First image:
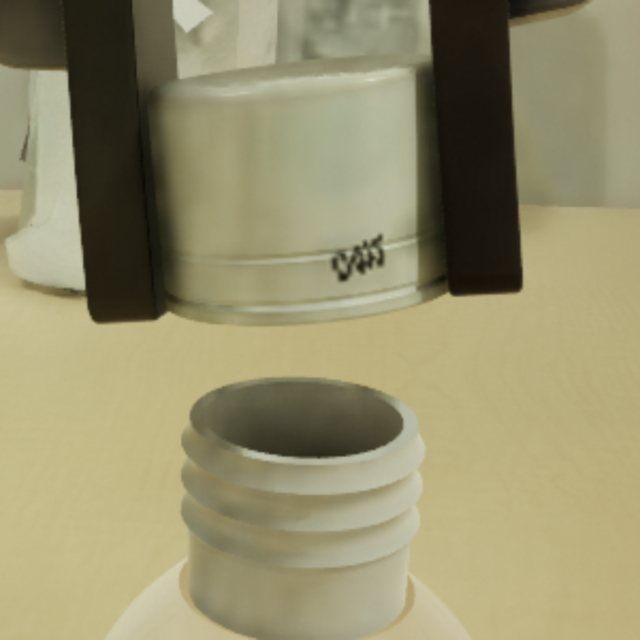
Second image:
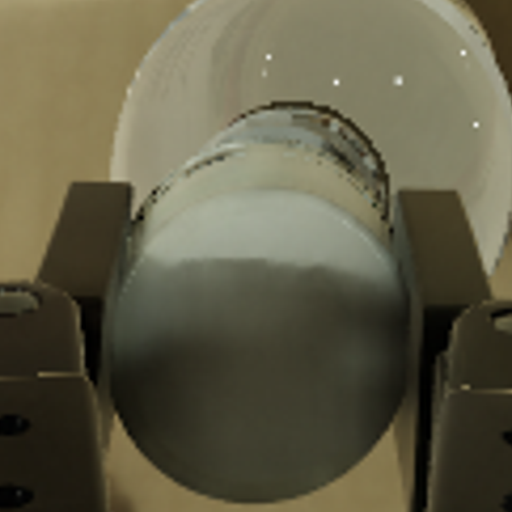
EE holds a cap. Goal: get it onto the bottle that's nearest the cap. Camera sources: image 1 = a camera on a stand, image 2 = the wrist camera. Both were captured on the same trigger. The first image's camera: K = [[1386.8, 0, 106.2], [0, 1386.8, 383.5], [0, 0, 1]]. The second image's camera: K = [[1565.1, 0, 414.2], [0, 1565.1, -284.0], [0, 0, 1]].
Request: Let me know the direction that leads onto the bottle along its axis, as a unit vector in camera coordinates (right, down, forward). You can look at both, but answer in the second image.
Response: [0.03, 0.15, 0.99]
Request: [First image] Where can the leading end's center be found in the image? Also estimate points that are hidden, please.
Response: (309, 289)
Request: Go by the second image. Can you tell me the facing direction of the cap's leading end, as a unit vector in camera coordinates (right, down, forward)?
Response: [-0.10, 0.08, 0.99]
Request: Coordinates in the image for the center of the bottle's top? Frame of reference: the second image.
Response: (274, 229)
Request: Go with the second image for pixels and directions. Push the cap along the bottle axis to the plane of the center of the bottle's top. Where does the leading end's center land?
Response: (274, 257)
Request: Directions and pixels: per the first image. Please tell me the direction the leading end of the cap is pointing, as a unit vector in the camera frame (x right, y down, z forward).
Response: [0.12, 0.95, 0.27]
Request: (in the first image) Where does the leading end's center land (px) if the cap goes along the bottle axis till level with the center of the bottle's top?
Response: (304, 406)
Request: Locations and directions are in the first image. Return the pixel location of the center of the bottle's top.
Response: (303, 417)
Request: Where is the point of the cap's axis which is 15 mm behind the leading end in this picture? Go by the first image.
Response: (298, 151)
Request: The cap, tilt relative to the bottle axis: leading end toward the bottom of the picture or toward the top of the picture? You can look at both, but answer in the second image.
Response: up
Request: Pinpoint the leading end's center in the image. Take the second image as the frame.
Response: (260, 281)
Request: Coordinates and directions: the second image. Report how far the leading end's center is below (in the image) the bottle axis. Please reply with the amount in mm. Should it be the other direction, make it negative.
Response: 3.3
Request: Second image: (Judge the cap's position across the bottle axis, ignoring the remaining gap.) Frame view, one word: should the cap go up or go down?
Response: up
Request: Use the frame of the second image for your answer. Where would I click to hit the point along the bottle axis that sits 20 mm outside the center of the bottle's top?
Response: (253, 261)
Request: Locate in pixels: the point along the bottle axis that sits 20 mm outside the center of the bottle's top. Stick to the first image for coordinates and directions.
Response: (310, 241)
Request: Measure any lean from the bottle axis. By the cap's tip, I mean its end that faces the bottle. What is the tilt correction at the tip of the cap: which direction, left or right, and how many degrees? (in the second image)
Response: Right, 7°
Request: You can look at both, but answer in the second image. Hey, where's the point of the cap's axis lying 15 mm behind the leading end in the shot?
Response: (260, 321)
